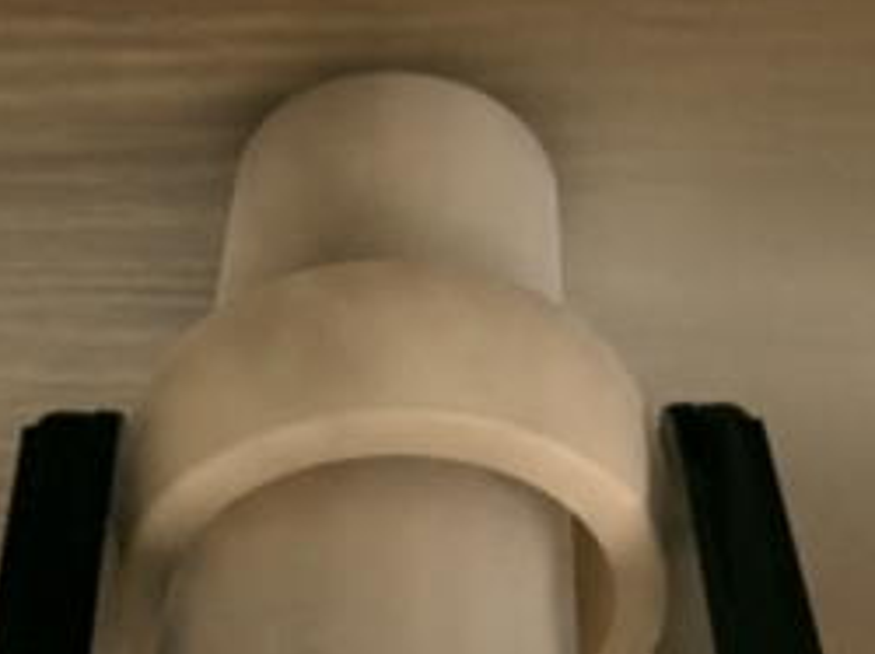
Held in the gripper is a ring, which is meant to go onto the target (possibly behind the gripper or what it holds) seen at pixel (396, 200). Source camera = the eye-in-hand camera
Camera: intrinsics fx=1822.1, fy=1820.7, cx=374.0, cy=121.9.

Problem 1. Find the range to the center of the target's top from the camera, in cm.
16.7 cm

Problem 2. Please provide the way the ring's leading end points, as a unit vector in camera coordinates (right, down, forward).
[-0.02, -0.60, 0.80]

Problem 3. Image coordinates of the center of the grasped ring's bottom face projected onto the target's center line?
(381, 445)

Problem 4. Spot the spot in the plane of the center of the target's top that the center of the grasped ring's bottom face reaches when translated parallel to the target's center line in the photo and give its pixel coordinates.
(402, 203)

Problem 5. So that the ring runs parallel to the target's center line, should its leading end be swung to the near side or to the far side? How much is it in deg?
Near side, 2°

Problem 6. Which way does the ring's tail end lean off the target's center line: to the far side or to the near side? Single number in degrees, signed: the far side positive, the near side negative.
-2

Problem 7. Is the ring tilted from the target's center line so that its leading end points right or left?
Left

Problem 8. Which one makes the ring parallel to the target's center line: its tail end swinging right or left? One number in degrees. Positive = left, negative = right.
4
